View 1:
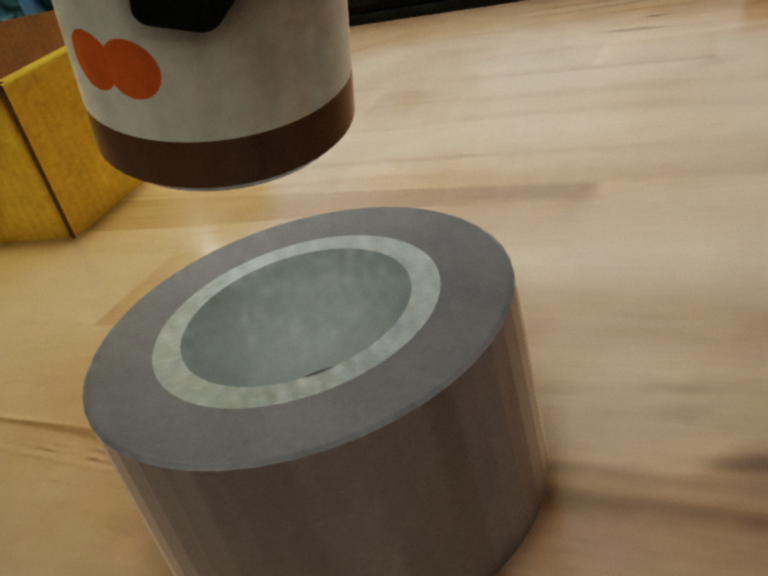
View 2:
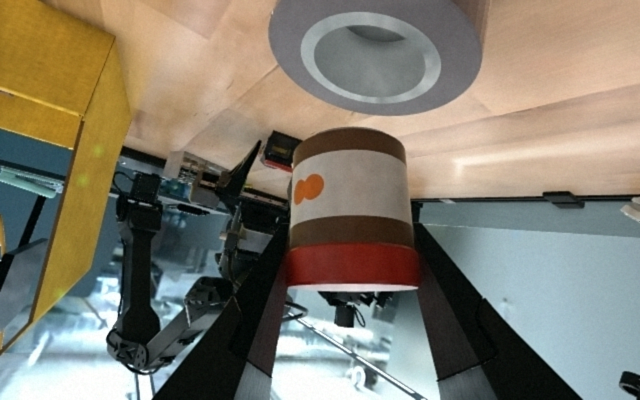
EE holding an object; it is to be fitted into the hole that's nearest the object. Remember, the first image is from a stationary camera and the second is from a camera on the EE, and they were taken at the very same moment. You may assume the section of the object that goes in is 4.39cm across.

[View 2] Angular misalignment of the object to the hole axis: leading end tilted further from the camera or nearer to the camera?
Further

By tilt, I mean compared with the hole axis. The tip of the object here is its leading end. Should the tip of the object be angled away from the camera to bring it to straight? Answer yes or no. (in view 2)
no

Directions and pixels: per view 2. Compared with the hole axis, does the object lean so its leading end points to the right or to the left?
Left
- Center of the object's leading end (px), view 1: (228, 124)
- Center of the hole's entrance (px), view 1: (295, 310)
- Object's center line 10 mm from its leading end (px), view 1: (218, 71)
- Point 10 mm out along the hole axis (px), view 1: (279, 267)
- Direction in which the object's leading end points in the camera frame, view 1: [0.04, 0.75, 0.66]
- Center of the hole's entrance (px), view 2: (367, 67)
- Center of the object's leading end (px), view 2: (348, 154)
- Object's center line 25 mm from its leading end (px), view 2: (349, 213)
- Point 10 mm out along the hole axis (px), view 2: (362, 88)
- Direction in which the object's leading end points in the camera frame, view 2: [0.01, -0.94, 0.33]
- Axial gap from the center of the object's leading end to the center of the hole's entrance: 39.3 mm
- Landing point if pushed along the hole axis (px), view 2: (368, 67)
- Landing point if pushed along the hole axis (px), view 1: (295, 310)
